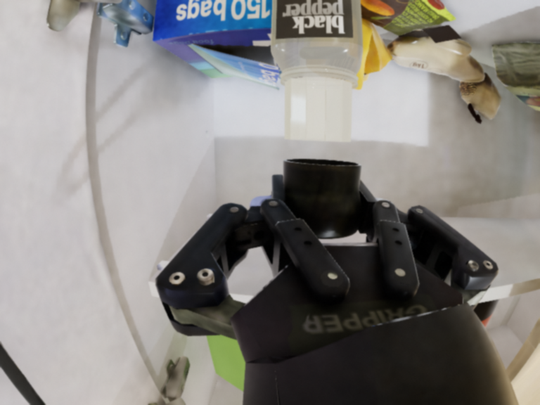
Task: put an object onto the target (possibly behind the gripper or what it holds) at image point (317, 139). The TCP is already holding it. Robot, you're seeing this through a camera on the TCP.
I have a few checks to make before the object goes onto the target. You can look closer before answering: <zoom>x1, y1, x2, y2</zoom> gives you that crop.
<zoom>250, 120, 400, 270</zoom>
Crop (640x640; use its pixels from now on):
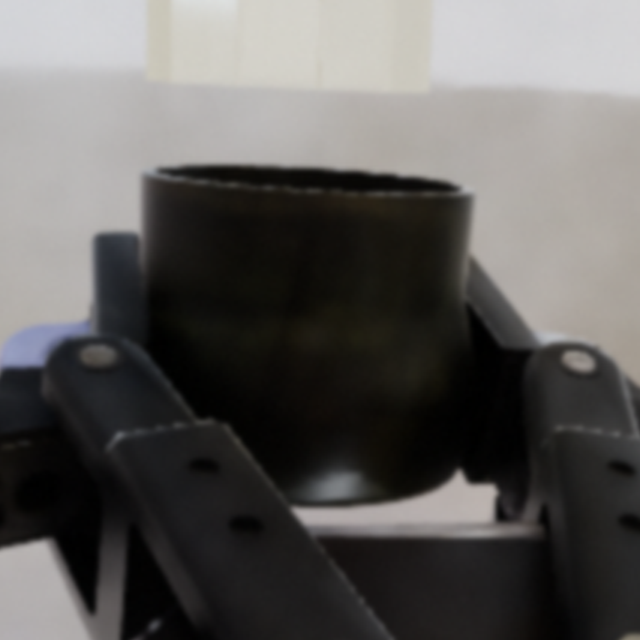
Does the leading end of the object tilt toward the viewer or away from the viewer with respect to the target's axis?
away
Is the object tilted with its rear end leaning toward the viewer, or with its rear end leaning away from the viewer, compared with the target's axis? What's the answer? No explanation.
toward
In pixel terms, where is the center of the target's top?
(289, 83)
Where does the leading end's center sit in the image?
(309, 176)
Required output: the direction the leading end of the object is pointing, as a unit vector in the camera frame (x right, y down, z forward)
[0.01, -0.97, -0.24]
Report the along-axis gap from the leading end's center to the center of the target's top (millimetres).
12.4
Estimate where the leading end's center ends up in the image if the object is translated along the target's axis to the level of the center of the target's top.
(312, 87)
